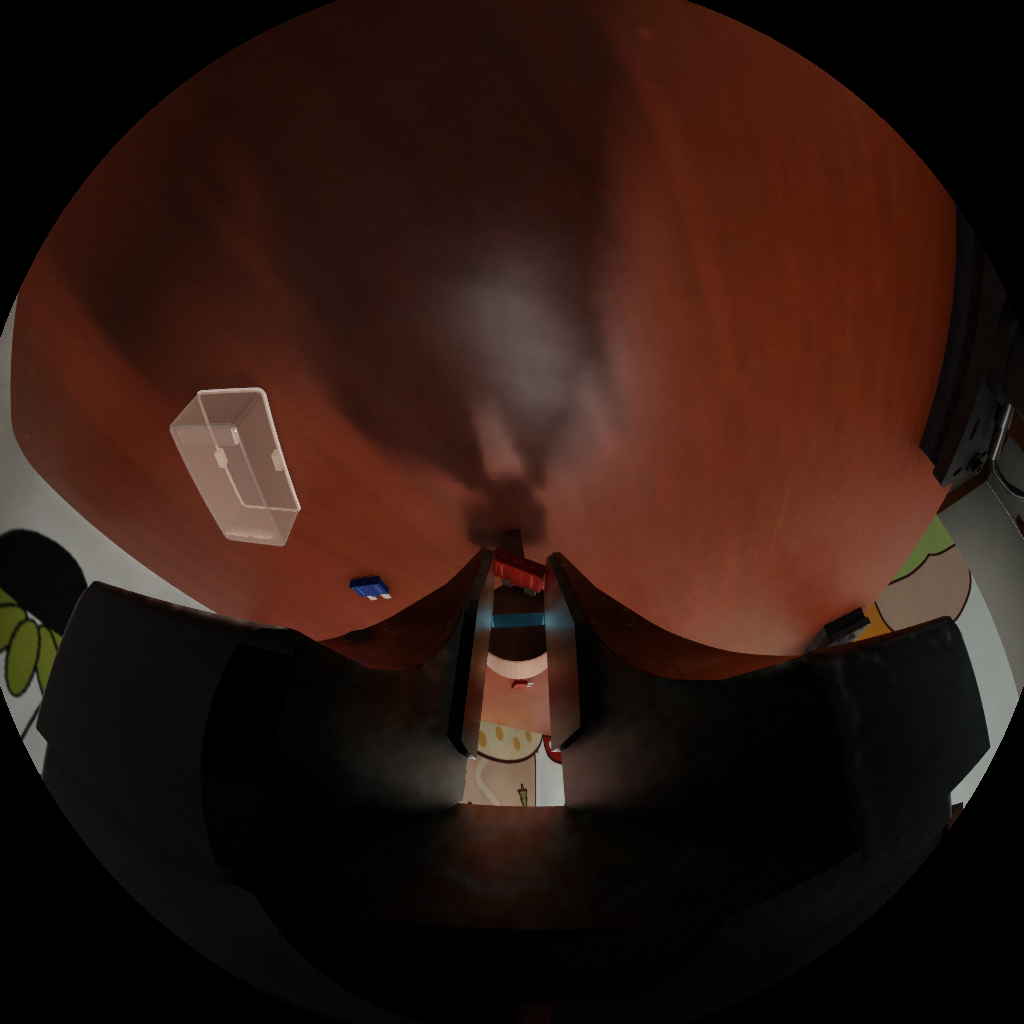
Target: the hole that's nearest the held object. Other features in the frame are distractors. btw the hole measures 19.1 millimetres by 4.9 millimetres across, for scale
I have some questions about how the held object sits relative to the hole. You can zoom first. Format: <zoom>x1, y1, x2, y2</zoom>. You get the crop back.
<zoom>450, 530, 580, 660</zoom>
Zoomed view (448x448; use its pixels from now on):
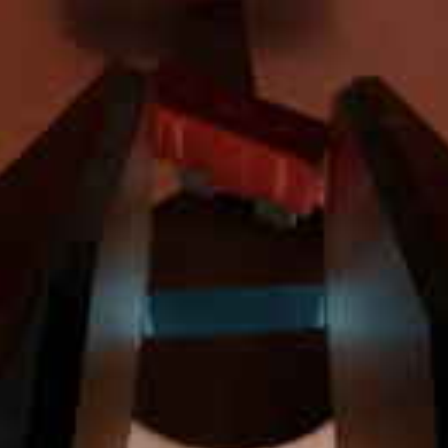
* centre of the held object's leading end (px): (235, 206)
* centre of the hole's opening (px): (234, 311)
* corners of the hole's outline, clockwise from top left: (144, 294), (321, 285), (325, 326), (145, 335)
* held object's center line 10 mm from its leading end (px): (235, 160)
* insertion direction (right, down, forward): [0.03, 0.66, 0.75]
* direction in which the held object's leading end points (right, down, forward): [0.01, 0.66, 0.75]
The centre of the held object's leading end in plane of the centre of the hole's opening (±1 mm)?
yes
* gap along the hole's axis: 0.0003 m
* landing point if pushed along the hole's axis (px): (235, 207)
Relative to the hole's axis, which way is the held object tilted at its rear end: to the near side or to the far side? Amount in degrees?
1° to the near side
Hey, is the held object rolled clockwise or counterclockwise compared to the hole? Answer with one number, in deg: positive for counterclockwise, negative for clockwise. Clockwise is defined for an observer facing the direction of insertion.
-28
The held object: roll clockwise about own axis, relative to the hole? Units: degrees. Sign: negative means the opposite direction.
28
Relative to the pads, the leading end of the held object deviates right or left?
right
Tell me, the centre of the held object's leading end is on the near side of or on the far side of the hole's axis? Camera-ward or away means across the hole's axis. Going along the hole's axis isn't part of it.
far side
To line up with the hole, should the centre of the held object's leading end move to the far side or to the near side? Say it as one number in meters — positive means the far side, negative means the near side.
-0.0129
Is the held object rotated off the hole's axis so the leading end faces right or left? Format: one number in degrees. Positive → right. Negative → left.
-1
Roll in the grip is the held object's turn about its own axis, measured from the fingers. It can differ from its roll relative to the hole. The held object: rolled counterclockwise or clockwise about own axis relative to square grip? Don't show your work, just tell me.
clockwise
